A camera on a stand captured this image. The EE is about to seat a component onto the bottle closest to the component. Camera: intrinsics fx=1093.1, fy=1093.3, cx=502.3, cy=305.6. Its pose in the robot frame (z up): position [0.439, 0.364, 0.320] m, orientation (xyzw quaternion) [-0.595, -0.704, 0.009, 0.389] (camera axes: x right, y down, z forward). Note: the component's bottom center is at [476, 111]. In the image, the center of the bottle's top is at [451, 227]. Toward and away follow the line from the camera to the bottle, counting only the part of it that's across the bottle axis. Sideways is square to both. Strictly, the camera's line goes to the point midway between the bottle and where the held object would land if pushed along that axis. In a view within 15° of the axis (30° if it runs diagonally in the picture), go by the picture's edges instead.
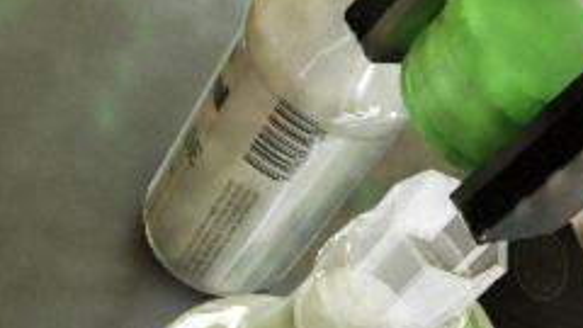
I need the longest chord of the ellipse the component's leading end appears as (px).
179 px
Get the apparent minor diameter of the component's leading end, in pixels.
110 px
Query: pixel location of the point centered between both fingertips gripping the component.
[447, 130]
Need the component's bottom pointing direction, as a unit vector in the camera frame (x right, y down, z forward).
[-0.53, 0.48, 0.70]
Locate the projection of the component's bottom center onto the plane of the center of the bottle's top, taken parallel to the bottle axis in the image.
[432, 162]
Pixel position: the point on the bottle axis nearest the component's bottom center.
[498, 179]
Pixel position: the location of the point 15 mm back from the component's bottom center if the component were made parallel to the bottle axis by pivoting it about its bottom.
[536, 43]
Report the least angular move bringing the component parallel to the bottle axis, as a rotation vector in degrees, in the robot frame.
[0, 0, 0]
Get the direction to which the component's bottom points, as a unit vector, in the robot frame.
[0.00, 0.00, -1.00]
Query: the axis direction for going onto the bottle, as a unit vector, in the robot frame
[0.00, 0.00, -1.00]
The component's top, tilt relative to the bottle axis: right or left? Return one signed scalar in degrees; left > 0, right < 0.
0
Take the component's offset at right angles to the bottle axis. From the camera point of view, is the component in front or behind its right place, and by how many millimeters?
Behind, 8 mm
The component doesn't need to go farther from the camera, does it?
No, it doesn't.
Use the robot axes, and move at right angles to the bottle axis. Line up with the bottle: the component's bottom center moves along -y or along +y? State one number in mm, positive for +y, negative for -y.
3
